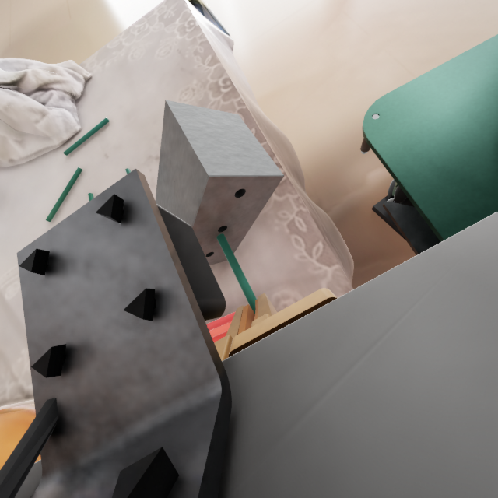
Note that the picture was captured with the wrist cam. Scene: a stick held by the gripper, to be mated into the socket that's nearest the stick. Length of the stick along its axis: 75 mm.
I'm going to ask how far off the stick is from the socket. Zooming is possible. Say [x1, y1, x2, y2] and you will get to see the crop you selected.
[160, 200, 260, 300]
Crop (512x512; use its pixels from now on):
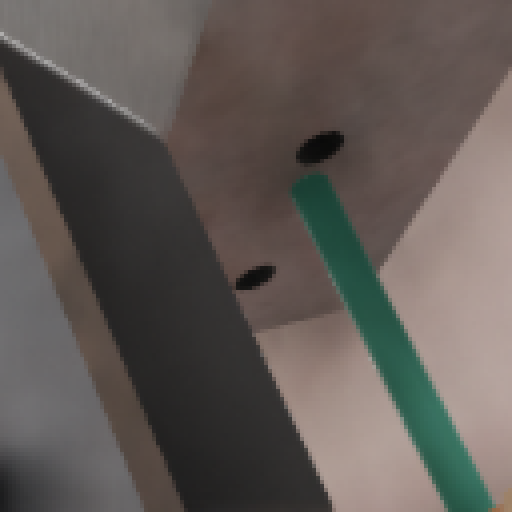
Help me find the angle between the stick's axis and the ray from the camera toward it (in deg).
63.8
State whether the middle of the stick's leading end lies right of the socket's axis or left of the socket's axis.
left
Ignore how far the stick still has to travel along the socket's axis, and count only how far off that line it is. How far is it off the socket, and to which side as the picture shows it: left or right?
3 mm to the left
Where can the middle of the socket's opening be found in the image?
(320, 148)
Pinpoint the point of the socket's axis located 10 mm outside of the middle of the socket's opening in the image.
(356, 215)
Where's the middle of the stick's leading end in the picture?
(307, 182)
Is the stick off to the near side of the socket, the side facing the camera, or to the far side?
far
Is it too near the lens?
No
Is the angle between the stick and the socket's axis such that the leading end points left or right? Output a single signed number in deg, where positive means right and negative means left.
0.9
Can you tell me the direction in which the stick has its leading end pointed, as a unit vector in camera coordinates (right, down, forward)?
[-0.45, -0.83, 0.33]
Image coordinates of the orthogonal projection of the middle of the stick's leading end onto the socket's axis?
(328, 164)
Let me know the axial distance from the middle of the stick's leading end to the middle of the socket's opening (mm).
2
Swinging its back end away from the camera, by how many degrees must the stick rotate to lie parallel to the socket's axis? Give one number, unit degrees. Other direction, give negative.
-1.3
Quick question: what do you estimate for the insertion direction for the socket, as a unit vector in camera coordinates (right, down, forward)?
[-0.46, -0.81, 0.35]
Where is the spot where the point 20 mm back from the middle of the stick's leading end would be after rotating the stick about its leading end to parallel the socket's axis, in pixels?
(380, 322)
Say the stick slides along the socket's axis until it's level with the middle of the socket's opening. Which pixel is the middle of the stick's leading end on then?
(298, 167)
